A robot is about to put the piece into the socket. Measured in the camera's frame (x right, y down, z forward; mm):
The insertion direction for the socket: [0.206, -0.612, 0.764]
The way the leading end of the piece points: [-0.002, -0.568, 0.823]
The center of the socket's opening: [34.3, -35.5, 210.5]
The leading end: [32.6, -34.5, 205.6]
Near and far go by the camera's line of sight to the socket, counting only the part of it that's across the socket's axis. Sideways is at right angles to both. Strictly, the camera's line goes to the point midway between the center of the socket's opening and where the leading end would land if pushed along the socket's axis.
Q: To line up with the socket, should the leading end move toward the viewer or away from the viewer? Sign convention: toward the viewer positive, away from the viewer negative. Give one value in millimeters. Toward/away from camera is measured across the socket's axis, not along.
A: -2
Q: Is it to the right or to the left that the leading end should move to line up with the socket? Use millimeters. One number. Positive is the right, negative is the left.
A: 1
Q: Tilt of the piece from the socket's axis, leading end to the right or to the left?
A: Left
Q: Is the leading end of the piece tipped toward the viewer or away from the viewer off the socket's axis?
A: Away
